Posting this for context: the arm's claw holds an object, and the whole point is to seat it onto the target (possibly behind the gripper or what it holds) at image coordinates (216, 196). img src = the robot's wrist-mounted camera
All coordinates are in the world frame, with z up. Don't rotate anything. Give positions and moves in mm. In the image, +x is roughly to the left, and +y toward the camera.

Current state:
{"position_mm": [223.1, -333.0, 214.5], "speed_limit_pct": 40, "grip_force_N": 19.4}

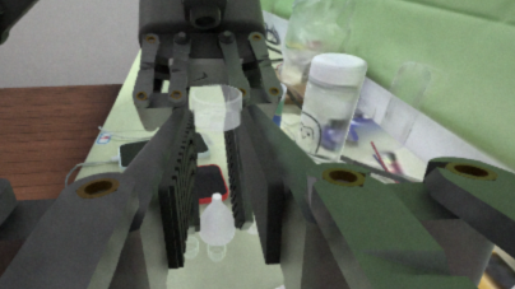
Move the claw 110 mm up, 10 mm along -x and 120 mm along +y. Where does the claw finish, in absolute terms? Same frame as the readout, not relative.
[213.1, -213.0, 324.5]
